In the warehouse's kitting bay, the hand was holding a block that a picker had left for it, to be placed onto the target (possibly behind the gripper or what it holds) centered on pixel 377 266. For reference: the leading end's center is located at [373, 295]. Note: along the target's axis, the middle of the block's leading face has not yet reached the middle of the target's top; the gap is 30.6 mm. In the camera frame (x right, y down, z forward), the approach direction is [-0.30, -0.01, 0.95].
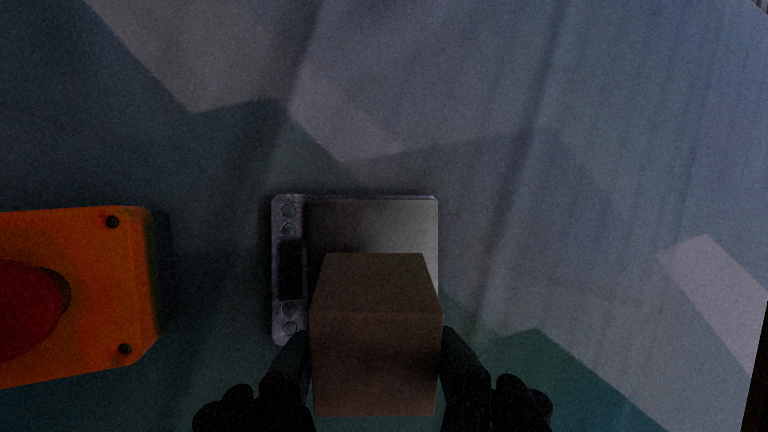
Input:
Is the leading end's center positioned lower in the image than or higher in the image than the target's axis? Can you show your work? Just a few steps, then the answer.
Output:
Leading end at [373, 295], target at [377, 266]
Gap along the axis ≈ 30.6 mm
Pushed straight on, it lands at [362, 284]
Its miss has a component of 17.7 px toward the bottom of the picture
Scale that way ≈ 1.36 px/mm
Offset = 17.7 / 1.36 = 13.0 mm
Final answer: lower
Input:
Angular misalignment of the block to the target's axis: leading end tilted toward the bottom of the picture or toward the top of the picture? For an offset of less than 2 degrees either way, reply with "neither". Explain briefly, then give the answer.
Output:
Leading end at [373, 295]
50 mm back along its center line: [375, 352]
If it were straight, that would be at [401, 320]
The difference has a component of 32.1 px toward the bottom of the picture
At about 2.03 px/mm, that's 32.1 / 2.03 = 15.8 mm
Its back end leans asin(15.8 / 50) = 18° that way, so its leading end points toward the top of the picture
Final answer: up
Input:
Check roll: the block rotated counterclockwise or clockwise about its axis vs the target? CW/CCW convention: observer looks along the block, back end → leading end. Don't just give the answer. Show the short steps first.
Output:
Across its leading end, its midline runs from [327, 295] to [419, 294]
Matched to the target, that would run from [327, 294] to [419, 295]
So it's rolled about 2° counterclockwise
Final answer: counterclockwise
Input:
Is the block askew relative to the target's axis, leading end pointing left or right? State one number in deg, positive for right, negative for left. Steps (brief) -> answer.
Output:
Leading end at [373, 295]
50 mm back along its center line: [375, 352]
If it were straight, that would be at [401, 320]
The difference has a component of 23.6 px left
At about 1.95 px/mm, that's 23.6 / 1.95 = 12.1 mm
Its back end leans asin(12.1 / 50) = 14° that way, so its leading end points right
Final answer: 14
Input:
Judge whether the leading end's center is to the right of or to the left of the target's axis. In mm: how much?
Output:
11.2 mm left
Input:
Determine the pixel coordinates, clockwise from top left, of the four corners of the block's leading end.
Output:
[325, 252], [422, 252], [417, 333], [328, 334]
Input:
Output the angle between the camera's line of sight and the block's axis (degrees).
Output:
33
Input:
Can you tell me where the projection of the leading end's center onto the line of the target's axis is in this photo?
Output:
[390, 273]
